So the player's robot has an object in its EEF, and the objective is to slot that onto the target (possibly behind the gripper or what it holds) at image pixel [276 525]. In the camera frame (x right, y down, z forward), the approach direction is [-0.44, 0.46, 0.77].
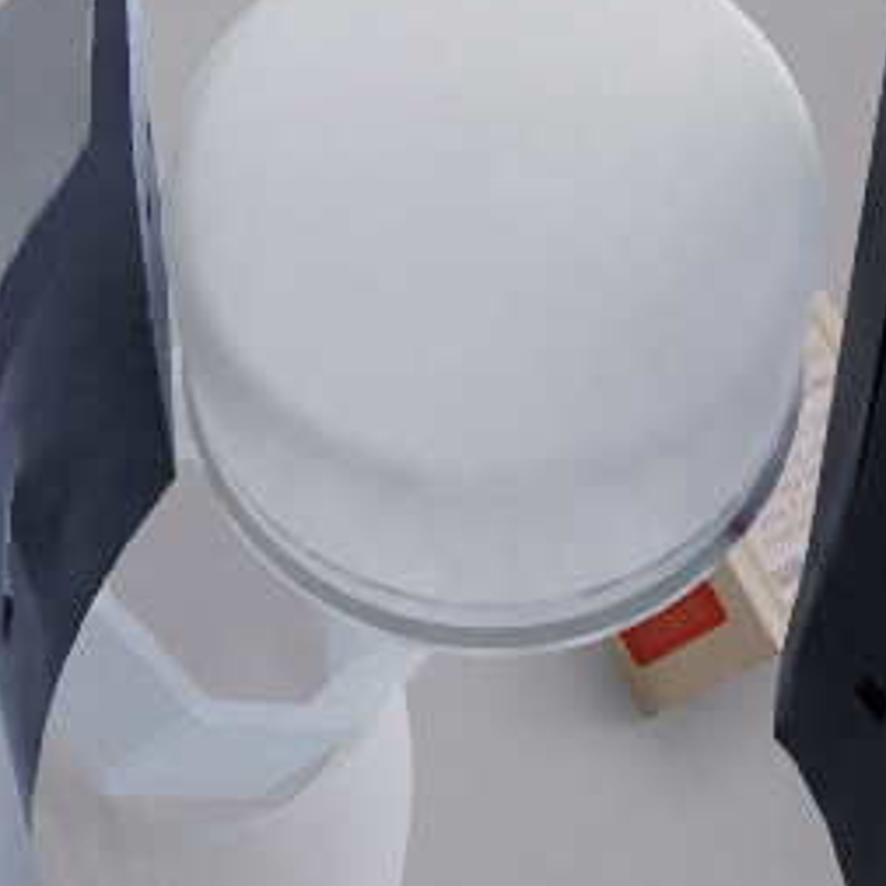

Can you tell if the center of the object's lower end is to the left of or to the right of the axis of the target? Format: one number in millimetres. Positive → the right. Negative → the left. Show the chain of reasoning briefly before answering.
Leading end at (494, 352), target at (276, 525)
Gap along the axis ≈ 30.2 mm
Pushed straight on, it lands at (280, 526)
Its miss has a component of 4.2 px to the right
Scale that way ≈ 15.53 px/mm
Offset = 4.2 / 15.53 = 0.3 mm
Answer: 0.3
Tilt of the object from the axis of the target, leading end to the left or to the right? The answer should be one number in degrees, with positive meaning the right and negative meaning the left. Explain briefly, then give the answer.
Leading end at (494, 352)
20 mm back along its center line: (489, 180)
If it were straight, that would be at (679, 200)
The difference has a component of 173.9 px to the left
At about 19.75 px/mm, that's 173.9 / 19.75 = 8.8 mm
Its back end leans asin(8.8 / 20) = 26° that way, so its leading end points to the right
Answer: 26
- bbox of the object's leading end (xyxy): [184, 81, 802, 655]
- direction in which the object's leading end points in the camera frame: [0.00, 0.51, 0.86]
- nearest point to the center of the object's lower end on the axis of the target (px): (489, 350)
